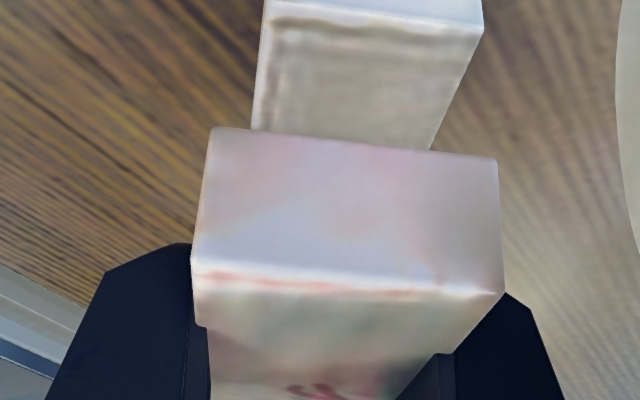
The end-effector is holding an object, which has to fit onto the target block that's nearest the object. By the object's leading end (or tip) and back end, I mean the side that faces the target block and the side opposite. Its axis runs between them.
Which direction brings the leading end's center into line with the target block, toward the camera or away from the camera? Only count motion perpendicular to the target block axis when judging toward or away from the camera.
Toward
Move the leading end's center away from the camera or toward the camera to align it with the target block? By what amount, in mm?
Toward, 7.0 mm
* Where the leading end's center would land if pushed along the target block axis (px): (327, 118)
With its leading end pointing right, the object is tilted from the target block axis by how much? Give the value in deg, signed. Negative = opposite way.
+1.2
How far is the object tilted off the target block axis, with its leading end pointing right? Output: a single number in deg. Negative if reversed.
+1.2
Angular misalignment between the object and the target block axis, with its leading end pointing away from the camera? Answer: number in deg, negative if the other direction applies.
-4.3
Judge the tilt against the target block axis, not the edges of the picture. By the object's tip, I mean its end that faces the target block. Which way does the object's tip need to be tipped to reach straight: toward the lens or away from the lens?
Away from the lens, by 4.3°.
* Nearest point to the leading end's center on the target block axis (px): (354, 234)
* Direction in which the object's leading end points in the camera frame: [0.06, -0.87, 0.48]
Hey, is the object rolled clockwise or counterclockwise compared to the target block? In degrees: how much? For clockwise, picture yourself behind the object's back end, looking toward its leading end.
Counterclockwise, 1.8 degrees
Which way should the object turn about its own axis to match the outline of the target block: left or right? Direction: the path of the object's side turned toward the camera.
Right
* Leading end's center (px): (321, 260)
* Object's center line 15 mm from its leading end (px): (314, 372)
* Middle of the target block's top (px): (356, 87)
